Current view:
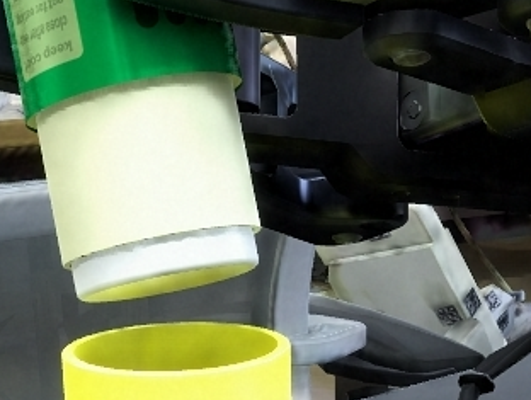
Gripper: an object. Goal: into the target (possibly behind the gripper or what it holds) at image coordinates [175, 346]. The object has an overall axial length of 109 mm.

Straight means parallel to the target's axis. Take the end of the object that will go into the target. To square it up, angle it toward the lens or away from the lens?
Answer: Away from the lens
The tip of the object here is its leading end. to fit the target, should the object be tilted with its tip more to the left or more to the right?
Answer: left
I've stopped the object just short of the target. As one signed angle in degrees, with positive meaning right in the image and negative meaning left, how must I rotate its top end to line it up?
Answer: 8°
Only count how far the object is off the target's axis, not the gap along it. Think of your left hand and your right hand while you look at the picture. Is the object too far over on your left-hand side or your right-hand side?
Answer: It's too far over on the left-hand side.
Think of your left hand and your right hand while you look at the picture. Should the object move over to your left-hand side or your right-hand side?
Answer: It should move over to the right-hand side.
